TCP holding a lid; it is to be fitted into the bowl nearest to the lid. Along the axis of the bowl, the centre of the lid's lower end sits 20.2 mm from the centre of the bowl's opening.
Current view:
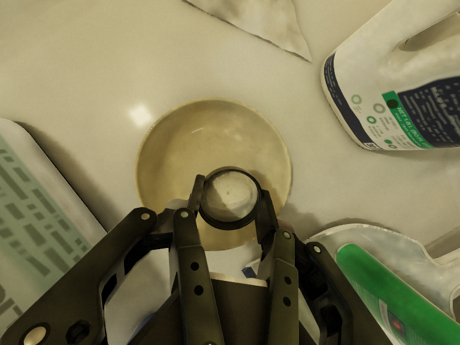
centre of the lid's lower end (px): (228, 195)
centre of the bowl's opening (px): (216, 179)
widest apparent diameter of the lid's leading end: 61 px
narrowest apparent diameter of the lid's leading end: 56 px
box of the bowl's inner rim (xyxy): [137, 99, 288, 248]
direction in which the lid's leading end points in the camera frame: [-0.09, -0.24, 0.97]
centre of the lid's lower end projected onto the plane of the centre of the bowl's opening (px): (226, 189)
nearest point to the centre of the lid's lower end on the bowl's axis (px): (216, 184)

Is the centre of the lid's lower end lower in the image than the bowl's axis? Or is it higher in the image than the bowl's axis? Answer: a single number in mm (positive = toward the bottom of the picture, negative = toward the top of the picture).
9.3

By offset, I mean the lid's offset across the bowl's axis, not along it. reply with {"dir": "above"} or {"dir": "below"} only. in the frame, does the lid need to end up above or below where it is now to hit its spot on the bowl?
{"dir": "above"}

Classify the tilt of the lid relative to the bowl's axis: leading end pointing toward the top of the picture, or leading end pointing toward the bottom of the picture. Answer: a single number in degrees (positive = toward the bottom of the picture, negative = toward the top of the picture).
-4.8

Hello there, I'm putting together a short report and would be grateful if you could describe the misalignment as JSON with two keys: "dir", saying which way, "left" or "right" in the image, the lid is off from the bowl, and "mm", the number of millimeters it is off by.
{"dir": "right", "mm": 9.8}

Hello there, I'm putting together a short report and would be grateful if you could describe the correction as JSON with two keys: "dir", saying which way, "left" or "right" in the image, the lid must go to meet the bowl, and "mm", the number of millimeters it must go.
{"dir": "left", "mm": 9.8}
